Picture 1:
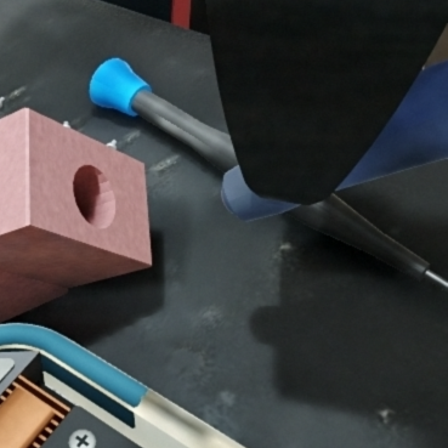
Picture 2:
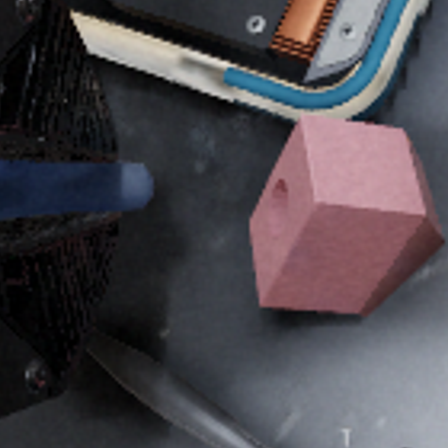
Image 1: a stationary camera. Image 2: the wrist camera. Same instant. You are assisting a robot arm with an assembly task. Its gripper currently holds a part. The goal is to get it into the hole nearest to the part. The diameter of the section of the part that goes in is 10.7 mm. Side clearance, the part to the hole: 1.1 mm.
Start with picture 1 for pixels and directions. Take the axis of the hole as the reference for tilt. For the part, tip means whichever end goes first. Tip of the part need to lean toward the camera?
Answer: No
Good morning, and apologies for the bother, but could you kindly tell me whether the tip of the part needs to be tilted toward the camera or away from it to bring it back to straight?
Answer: Away
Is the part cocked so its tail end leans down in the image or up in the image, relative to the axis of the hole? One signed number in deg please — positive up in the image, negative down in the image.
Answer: +5
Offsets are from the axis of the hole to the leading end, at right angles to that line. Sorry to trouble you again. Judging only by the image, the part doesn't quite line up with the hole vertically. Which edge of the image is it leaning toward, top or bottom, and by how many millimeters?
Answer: Bottom, 8 mm
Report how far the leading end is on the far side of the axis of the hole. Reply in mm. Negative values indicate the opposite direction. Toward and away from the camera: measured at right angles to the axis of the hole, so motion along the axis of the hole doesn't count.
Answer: +2
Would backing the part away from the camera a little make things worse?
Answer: Yes
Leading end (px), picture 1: (227, 200)
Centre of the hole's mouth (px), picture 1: (94, 196)
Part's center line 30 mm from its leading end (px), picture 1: (393, 132)
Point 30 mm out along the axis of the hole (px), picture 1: (227, 150)
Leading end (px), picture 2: (151, 186)
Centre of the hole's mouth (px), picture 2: (277, 209)
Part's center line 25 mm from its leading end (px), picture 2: (35, 187)
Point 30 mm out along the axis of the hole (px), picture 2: (139, 194)
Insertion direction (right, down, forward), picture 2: [0.89, 0.09, 0.45]
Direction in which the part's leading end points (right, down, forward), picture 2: [0.87, -0.03, 0.49]
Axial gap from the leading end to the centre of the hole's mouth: 26 mm
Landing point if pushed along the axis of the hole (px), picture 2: (267, 199)
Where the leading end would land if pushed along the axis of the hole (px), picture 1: (112, 235)
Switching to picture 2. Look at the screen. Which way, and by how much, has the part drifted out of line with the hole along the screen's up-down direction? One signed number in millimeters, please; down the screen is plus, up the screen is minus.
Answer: -2 mm
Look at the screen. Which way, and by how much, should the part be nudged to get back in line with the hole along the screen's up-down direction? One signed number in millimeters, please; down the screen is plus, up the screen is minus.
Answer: +2 mm
